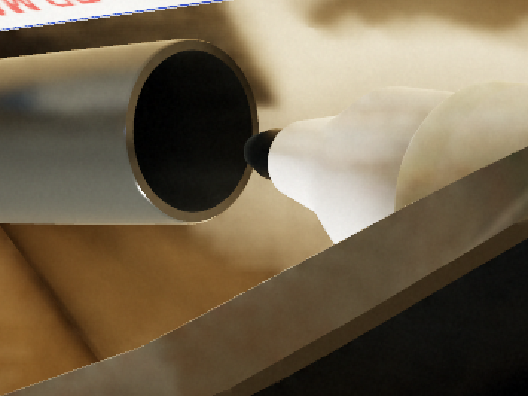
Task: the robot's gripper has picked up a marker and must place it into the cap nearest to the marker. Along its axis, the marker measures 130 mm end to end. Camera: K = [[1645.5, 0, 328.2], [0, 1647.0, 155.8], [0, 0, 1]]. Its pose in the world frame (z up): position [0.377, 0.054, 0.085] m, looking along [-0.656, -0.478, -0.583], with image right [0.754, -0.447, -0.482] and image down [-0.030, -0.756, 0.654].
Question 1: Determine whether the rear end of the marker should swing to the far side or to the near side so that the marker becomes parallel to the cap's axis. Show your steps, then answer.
Leading end at (253, 149)
20 mm back along its center line: (411, 179)
If it were straight, that would be at (456, 141)
The difference has a component of 38.9 px to the near side
At about 8.68 px/mm, that's 38.9 / 8.68 = 4.5 mm
Its rear end leans asin(4.5 / 20) = 13° that way, so its leading end points to the far side
So: Far side

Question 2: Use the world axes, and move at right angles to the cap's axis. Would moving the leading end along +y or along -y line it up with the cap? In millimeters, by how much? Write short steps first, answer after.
Move toward the bottom of the picture ≈ -1.8 mm, along [0.00, -0.78, 0.62]
Move to the far side ≈ 0.1 mm, along [0.00, -0.62, -0.78]
y: -1.8 × -0.78 + 0.1 × -0.62 = 1.3 mm
So: +y, 1.3 mm

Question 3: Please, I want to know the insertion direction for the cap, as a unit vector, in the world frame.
[-1.00, 0.00, 0.00]

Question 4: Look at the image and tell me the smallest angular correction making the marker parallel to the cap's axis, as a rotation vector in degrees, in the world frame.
[0, 15, -2]

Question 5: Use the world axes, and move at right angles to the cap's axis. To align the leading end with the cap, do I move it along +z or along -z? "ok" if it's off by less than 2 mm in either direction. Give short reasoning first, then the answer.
Move toward the bottom of the picture ≈ -1.8 mm, along [0.00, -0.78, 0.62]
Move to the far side ≈ 0.1 mm, along [0.00, -0.62, -0.78]
z: -1.8 × 0.62 + 0.1 × -0.78 = -1.2 mm
So: ok

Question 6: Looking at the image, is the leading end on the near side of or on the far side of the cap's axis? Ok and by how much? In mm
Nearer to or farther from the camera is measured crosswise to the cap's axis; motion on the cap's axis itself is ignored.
Near side, 0.1 mm

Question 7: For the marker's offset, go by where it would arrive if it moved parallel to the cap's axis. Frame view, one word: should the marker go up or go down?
up

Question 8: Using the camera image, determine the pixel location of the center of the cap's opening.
(194, 130)

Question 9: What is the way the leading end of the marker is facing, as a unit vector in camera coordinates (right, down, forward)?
[-0.59, -0.11, 0.80]

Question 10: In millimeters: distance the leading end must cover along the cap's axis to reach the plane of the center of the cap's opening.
6.6 mm

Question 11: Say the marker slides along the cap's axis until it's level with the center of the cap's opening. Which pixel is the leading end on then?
(194, 152)
